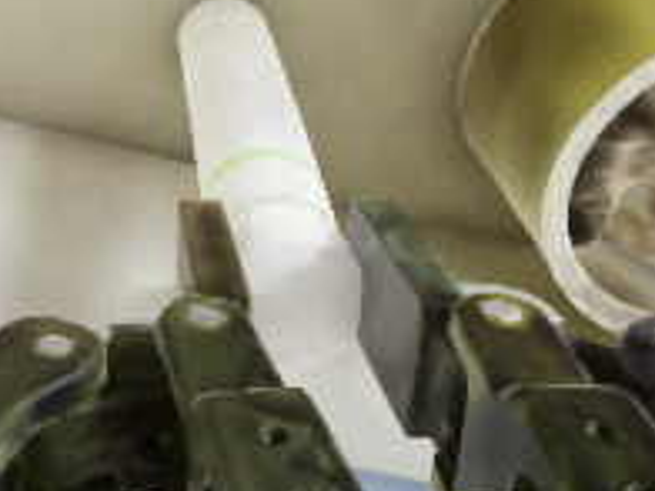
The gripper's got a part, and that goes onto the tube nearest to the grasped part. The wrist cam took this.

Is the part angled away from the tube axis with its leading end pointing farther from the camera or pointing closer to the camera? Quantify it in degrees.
Farther, 13°

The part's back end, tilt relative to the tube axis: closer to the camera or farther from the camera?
Closer

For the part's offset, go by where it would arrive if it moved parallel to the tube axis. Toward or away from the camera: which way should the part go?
Away from the camera

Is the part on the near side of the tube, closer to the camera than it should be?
Yes

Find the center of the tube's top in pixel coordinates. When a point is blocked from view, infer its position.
[273, 245]

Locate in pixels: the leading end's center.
[277, 269]

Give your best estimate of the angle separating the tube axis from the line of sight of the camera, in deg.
36°

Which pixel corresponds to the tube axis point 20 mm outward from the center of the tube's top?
[291, 316]

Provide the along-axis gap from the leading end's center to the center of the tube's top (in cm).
1.06 cm

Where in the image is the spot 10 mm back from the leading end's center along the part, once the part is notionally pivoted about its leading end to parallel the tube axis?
[287, 305]

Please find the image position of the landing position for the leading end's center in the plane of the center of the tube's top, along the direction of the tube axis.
[268, 233]
